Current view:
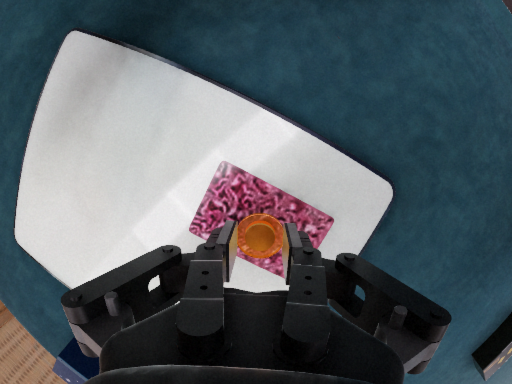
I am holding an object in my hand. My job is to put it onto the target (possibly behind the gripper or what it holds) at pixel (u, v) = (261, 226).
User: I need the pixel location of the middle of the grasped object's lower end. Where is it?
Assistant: (260, 234)
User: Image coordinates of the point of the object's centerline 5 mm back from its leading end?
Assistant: (260, 237)
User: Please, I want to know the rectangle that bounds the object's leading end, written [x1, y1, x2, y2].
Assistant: [236, 212, 283, 254]
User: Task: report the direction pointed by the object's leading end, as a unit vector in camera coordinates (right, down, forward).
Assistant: [0.04, -0.28, 0.96]
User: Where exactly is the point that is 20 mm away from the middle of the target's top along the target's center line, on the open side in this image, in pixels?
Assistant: (260, 236)
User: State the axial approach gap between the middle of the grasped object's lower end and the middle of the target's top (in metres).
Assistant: 0.017 m
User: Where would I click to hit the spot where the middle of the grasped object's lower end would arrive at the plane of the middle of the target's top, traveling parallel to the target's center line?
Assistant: (260, 225)
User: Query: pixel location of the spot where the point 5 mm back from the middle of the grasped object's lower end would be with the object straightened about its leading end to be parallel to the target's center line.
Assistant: (260, 237)
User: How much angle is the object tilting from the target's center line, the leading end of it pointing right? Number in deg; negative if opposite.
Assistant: 0
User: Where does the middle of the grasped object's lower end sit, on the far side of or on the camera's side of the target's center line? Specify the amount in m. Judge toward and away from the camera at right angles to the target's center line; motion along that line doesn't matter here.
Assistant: 0.000 m
